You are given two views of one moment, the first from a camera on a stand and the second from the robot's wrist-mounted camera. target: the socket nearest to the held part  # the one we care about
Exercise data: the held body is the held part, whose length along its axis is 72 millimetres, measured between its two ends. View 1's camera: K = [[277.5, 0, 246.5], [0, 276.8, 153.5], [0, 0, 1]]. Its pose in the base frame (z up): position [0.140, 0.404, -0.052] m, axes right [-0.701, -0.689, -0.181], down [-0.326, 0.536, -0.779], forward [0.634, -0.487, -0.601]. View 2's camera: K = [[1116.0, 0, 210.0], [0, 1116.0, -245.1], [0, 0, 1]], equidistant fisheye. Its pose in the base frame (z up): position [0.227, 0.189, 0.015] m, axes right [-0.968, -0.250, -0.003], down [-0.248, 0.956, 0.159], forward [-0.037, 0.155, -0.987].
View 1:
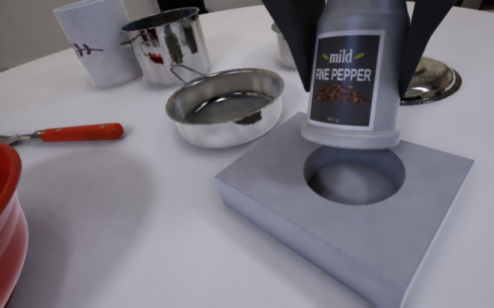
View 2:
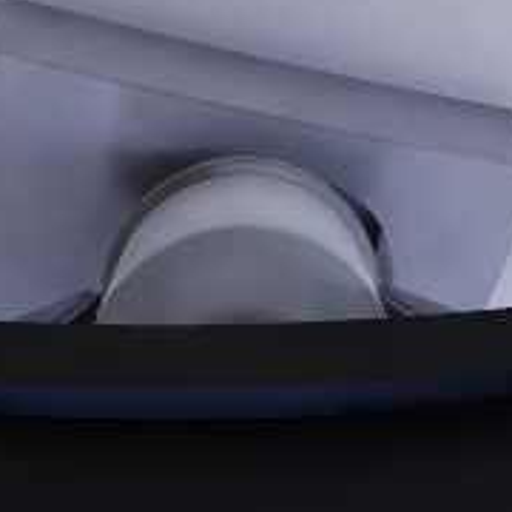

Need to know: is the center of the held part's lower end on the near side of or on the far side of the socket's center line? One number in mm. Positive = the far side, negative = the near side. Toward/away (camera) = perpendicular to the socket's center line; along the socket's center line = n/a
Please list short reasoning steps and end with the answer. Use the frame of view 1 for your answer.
View 1: leading end at (347, 138), socket at (351, 168)
View 2: leading end at (240, 293), socket at (262, 285)
Let g be the gap along the axis, d the offset away from view 1's camera, and s the offset to the right in view 1
s ≈ -2.7 mm
In view 1 it looks 14.7 mm out along the axis: 0.75 g + 0.66 d + 0.01 s = 14.7
In view 2 it looks 1.0 mm out along the axis: 0.59 g - 0.8 d - 0.11 s = 1.0
Solving: g = 12.4 mm, d = 8.2 mm
Answer: +8.2
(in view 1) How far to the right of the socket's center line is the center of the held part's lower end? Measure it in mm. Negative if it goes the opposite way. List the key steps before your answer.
Leading end at (347, 138), socket at (351, 168)
Gap along the axis ≈ 12.4 mm
Pushed straight in, it lands at (346, 157)
Its miss has a component of 5.6 px left
Scale that way ≈ 2.1 px/mm
Offset = 5.6 / 2.1 = 2.7 mm
Answer: -2.7
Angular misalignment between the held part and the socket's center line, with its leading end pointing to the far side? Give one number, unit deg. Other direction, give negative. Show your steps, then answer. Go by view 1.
If it were straight, the held part would be seen about 54° from end-on
It's seen about 78° from end-on
Its back end leans 78 - 54 = 24° to the far side, so its leading end points to the near side
Answer: -24
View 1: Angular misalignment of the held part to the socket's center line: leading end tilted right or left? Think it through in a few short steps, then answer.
Leading end at (347, 138)
50 mm back along its center line: (362, 28)
If it were straight, that would be at (352, 32)
The difference has a component of 10.3 px right
At about 2.61 px/mm, that's 10.3 / 2.61 = 3.9 mm
Its back end leans asin(3.9 / 50) = 4° that way, so its leading end points left
Answer: left
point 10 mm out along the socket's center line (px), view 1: (352, 152)
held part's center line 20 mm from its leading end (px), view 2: (242, 320)
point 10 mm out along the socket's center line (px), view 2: (265, 319)
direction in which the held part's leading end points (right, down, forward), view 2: [0.01, 0.26, 0.96]
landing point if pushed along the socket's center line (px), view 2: (238, 252)
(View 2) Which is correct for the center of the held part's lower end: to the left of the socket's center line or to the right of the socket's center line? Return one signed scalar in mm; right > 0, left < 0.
-3.9
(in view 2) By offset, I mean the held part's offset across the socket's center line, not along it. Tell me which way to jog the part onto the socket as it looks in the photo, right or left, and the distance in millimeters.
Right, 3.9 millimeters
